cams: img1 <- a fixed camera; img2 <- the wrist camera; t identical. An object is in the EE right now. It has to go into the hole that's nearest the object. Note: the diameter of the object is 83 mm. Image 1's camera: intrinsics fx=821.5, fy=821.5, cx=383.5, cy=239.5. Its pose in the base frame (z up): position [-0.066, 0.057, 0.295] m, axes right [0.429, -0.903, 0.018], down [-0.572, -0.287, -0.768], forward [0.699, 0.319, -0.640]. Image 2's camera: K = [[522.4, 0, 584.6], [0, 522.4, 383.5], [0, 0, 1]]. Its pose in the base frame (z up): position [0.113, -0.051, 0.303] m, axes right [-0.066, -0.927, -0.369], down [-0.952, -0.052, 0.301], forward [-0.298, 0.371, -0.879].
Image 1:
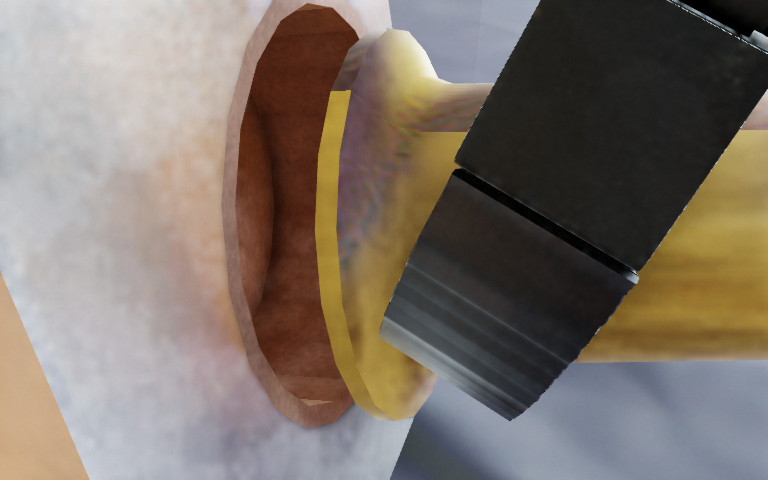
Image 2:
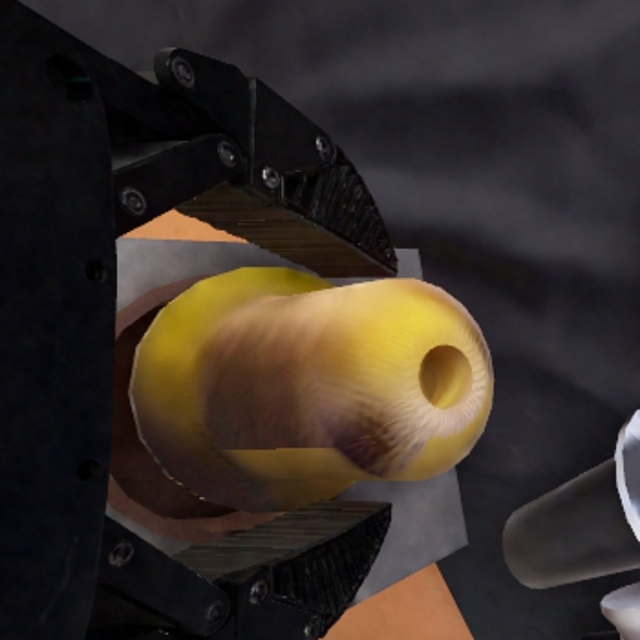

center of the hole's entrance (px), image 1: [333, 206]
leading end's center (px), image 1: [393, 225]
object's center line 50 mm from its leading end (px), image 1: [631, 222]
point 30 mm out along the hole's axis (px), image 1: [469, 205]
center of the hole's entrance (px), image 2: [252, 407]
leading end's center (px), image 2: [285, 389]
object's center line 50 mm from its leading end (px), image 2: [360, 383]
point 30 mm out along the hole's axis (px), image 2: [292, 405]
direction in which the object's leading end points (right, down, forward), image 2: [-0.79, 0.04, 0.61]
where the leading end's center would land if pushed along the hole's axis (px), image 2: [271, 390]
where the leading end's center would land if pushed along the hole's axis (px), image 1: [346, 225]

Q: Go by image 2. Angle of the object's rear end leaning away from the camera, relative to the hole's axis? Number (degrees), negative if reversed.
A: -1

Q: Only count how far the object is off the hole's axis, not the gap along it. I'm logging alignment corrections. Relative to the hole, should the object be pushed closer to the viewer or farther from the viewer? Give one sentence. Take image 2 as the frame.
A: It should be pushed closer to the viewer.

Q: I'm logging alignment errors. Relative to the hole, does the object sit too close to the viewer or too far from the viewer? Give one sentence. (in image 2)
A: It sits too far from the viewer.
